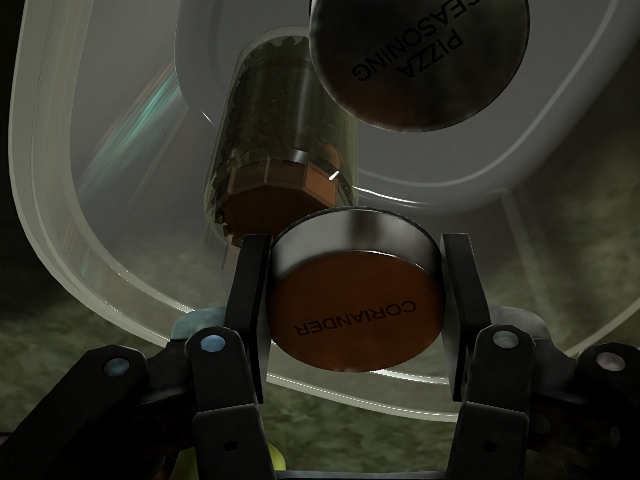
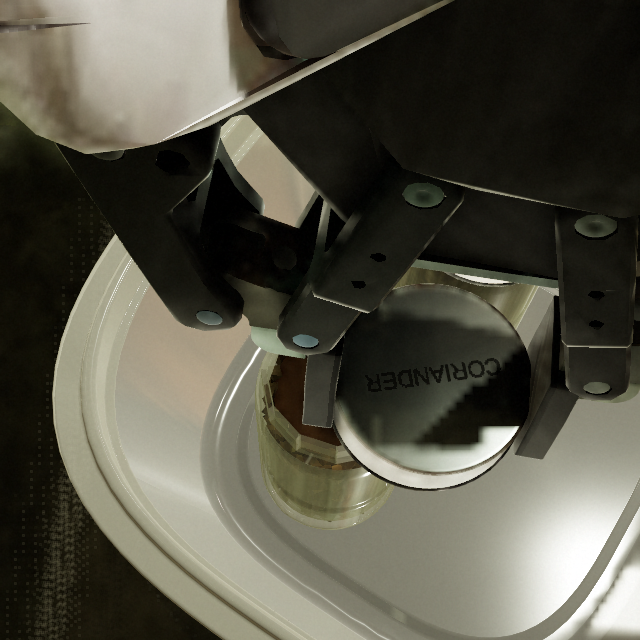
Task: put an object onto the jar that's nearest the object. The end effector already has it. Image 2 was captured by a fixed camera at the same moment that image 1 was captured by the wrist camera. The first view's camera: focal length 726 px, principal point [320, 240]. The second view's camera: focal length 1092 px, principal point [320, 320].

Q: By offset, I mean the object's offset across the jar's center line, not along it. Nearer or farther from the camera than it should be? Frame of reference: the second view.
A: nearer
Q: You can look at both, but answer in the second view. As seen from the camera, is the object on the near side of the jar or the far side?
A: near
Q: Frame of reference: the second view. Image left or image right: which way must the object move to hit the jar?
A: Image left
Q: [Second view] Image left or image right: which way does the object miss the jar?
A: Image right
